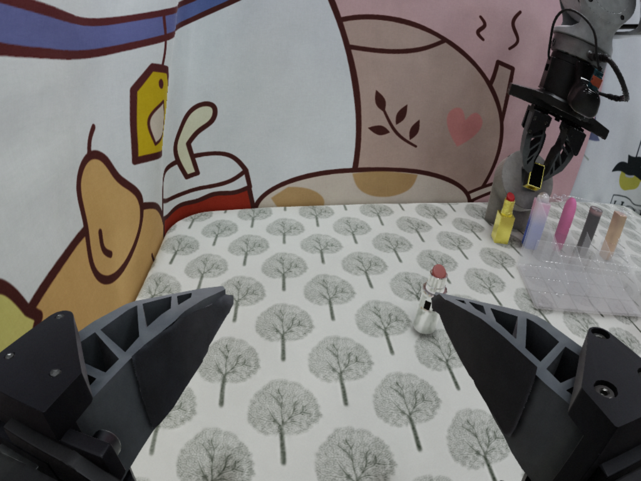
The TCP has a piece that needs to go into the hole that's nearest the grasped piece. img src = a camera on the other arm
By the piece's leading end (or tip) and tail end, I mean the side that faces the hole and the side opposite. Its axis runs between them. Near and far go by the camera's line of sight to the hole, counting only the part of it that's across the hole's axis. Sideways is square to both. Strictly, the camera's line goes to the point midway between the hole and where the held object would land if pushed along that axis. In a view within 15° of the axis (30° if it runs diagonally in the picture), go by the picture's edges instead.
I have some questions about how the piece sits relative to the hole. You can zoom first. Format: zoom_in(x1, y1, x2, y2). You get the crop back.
zoom_in(490, 130, 590, 230)
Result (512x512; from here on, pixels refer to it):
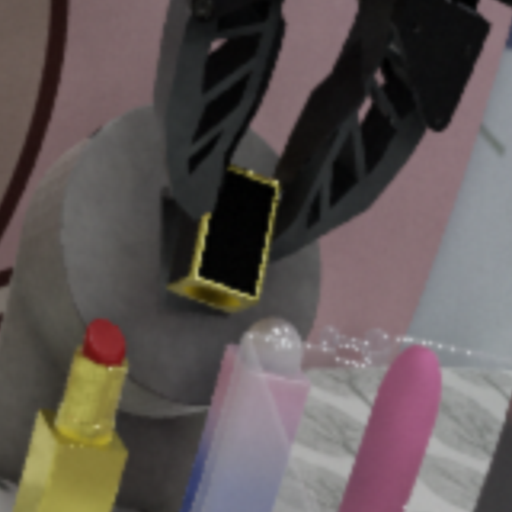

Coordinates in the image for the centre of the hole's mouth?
(195, 251)

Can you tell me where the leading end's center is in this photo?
(211, 242)

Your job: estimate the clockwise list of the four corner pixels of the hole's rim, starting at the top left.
(161, 184), (229, 195), (229, 318), (160, 308)

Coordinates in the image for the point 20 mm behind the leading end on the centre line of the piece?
(236, 230)

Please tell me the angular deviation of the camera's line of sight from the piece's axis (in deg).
23.0 degrees

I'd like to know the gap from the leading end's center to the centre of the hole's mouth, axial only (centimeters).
1.2 cm

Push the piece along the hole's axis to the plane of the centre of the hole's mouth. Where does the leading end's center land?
(193, 250)

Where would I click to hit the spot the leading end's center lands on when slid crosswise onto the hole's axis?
(213, 243)

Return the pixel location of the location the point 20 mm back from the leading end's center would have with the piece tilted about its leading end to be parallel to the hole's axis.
(242, 229)

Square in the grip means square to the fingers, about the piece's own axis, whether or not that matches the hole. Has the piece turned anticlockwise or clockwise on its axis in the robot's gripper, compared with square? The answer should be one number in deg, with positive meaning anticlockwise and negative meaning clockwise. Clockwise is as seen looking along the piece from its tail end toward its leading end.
2.3

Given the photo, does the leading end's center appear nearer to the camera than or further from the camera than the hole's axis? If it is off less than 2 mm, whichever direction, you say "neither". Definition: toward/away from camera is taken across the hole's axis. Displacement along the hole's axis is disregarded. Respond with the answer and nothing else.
neither

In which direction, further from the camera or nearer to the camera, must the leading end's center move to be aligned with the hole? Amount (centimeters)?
Further, 0.1 cm

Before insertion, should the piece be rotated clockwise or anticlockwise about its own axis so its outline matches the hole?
Anticlockwise

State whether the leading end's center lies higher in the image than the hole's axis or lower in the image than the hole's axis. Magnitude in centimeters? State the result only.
0.0 cm

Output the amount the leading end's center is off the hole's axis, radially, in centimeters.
0.1 cm
